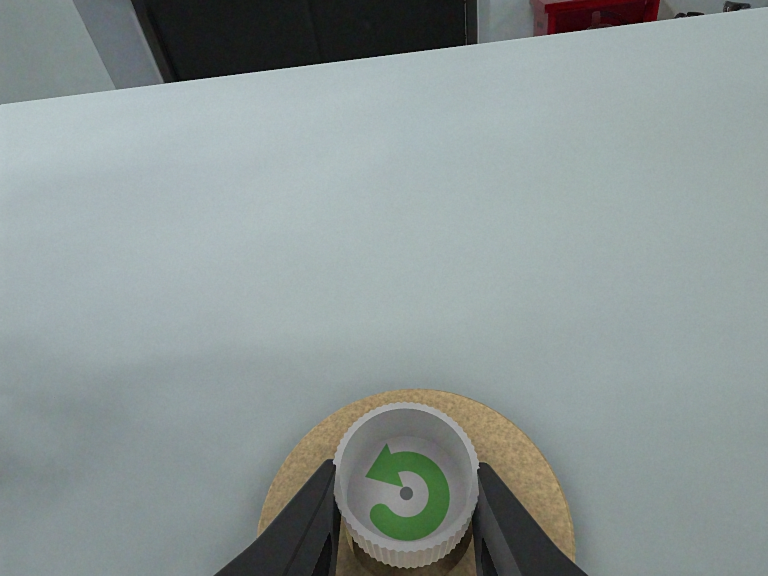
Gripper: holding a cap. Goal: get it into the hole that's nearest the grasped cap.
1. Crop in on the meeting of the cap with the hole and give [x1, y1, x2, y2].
[280, 316, 540, 576]
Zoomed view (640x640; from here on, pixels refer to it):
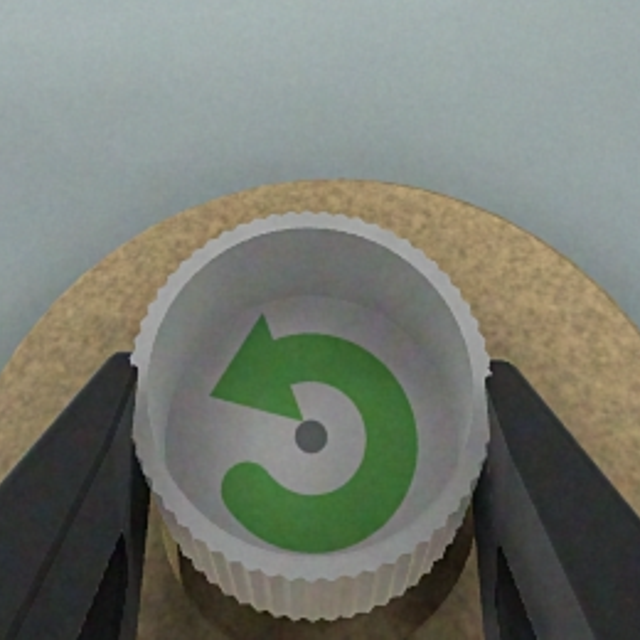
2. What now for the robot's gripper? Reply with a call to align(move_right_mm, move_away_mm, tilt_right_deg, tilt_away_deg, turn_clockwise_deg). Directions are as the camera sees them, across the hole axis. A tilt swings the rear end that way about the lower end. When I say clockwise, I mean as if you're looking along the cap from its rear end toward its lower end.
align(-0.3, -0.2, -3, 9, 0)
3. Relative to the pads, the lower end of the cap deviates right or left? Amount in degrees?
right, 0.4°
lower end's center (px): [310, 442]
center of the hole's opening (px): [316, 485]
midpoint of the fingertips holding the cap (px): [310, 407]
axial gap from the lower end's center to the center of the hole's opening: 8 mm
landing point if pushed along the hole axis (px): [319, 482]
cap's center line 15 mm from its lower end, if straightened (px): [293, 361]
